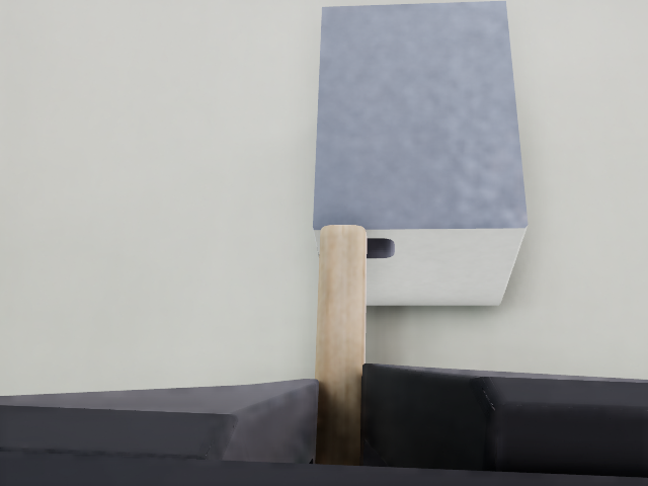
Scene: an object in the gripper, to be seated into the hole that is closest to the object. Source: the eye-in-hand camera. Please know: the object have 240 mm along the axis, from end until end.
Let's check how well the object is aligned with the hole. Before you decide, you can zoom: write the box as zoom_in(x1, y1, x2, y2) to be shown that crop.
zoom_in(200, 170, 420, 390)
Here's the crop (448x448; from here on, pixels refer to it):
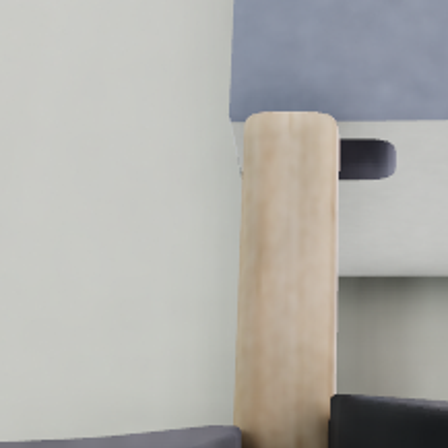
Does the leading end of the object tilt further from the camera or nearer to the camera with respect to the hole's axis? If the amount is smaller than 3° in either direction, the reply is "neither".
nearer
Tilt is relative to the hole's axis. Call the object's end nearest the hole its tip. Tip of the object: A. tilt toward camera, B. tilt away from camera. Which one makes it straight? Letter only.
B
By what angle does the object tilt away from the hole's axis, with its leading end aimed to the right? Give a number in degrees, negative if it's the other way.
0
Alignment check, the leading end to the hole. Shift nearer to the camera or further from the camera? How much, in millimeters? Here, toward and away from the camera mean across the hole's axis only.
7.4 mm further
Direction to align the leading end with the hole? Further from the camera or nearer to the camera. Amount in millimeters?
7.4 mm further
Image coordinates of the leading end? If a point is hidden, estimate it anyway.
(292, 127)
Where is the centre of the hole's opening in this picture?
(348, 160)
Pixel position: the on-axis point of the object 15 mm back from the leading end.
(287, 305)
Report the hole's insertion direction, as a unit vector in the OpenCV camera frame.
[0.03, -0.90, 0.44]
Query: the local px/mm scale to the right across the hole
11.7
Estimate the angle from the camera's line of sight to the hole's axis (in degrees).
64
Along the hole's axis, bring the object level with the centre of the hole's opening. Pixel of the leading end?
(292, 119)
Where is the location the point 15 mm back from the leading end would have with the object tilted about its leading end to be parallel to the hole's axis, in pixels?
(288, 300)
